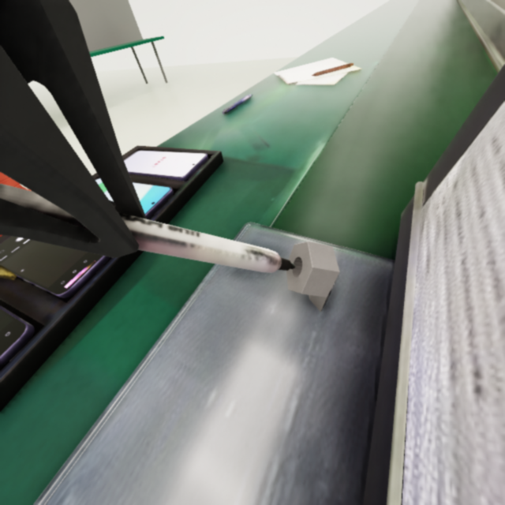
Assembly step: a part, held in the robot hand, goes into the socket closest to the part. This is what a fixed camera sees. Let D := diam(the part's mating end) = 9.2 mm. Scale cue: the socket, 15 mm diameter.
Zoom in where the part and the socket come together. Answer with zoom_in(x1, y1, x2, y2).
zoom_in(220, 210, 320, 310)
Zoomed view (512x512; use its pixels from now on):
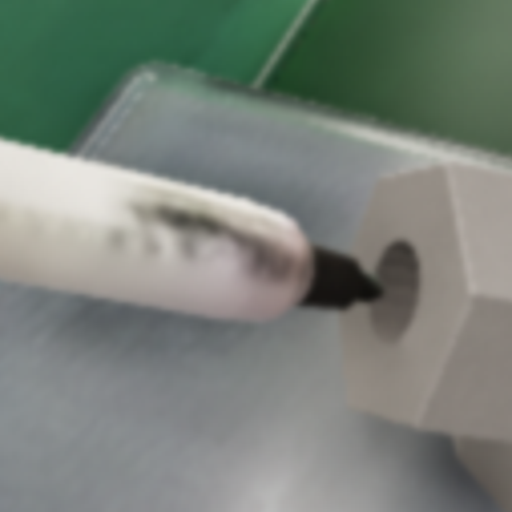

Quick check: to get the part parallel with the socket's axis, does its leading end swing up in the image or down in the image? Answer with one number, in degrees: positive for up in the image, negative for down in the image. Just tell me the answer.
2

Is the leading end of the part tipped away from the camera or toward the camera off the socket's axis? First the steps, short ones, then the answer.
If it were straight, the part would be seen about 64° from end-on
It's seen about 51° from end-on
Its tail end leans 64 - 51 = 13° toward the camera, so its leading end points away from the camera
So: Away

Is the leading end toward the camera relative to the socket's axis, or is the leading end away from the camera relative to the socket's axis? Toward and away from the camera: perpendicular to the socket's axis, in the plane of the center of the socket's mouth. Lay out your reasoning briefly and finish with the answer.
Leading end at (379, 290), socket at (393, 291)
Gap along the axis ≈ 0.6 mm
Pushed straight in, it lands at (383, 291)
Its miss has a component of 9.8 px away from the camera
Scale that way ≈ 3.12 px/mm
Offset = 9.8 / 3.12 = 3.1 mm
So: Away
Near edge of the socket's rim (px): (419, 296)
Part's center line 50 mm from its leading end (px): (65, 223)
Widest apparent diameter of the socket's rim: 105 px
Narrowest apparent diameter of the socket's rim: 48 px
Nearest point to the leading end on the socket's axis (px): (389, 291)
